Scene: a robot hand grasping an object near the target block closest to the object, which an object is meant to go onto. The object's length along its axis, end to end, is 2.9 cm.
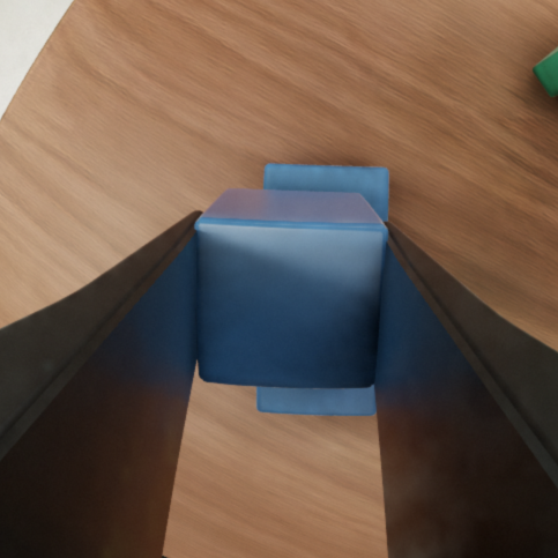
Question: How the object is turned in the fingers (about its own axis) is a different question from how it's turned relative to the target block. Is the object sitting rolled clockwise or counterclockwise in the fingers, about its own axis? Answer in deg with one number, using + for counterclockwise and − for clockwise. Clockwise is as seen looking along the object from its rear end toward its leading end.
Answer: 1

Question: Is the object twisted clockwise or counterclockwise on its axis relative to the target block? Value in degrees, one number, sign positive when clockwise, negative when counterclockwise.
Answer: 0

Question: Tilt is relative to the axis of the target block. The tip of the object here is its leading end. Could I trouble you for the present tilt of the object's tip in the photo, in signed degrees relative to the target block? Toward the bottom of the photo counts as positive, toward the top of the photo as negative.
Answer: -11°

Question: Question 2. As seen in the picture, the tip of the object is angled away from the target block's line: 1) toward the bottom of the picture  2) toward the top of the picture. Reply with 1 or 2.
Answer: 2

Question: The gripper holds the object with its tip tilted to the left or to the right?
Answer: The tip is tilted to the left.

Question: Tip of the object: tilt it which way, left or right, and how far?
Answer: 2° to the right

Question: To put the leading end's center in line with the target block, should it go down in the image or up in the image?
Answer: Down

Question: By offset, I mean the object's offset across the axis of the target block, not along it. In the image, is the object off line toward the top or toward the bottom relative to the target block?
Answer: Toward the top

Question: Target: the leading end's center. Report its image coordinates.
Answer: (291, 256)

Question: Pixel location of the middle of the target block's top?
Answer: (322, 297)

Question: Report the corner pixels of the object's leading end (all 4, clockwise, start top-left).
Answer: (223, 186), (363, 191), (355, 318), (223, 313)

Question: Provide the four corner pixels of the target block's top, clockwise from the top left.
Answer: (263, 162), (390, 166), (377, 417), (254, 414)

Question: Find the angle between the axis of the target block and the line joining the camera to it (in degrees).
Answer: 11

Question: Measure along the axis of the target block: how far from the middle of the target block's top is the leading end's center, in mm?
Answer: Hard to tell from nearly end-on: probably 0 to 11 mm. A look from the side would settle it.

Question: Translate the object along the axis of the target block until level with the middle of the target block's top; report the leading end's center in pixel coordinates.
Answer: (292, 253)
